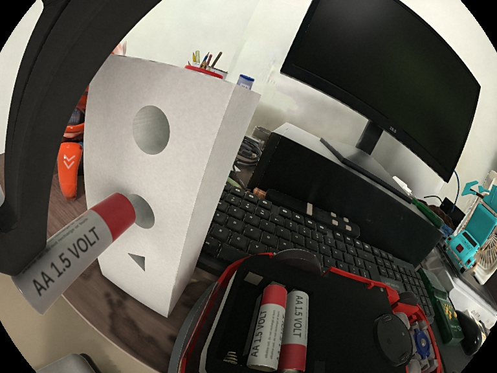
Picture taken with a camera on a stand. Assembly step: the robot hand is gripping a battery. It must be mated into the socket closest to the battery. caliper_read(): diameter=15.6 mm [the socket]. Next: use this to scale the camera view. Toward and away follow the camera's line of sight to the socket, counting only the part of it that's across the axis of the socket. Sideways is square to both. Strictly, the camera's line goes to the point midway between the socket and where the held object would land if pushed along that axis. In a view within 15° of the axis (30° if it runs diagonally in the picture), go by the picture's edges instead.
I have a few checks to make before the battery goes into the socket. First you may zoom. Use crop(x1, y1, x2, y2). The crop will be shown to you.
crop(0, 150, 170, 320)
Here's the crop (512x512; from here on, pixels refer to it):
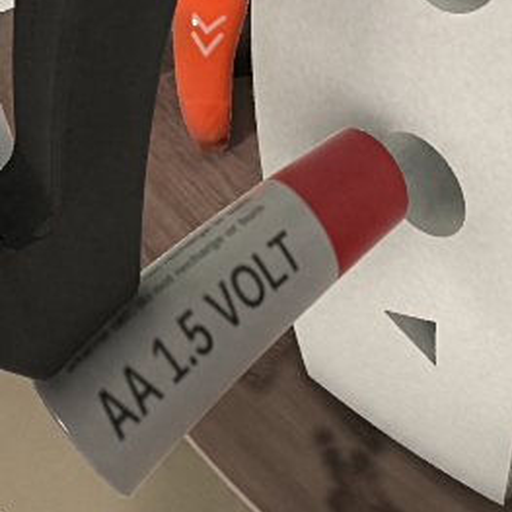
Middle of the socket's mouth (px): (418, 186)
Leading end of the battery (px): (377, 171)
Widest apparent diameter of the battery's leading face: 103 px
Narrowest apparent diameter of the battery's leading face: 56 px
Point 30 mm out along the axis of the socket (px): (253, 328)
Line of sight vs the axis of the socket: 53.5°
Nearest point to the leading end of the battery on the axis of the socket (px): (402, 199)
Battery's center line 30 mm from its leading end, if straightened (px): (200, 309)
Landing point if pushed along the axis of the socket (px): (394, 159)
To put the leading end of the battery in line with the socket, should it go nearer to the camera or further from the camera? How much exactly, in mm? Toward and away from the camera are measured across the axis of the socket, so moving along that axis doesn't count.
Nearer, 1.2 mm
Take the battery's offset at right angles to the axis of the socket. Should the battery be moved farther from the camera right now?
No
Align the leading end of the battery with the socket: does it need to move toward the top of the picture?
No
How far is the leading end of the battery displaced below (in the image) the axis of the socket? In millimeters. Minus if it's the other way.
-4.9
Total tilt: 1.0°
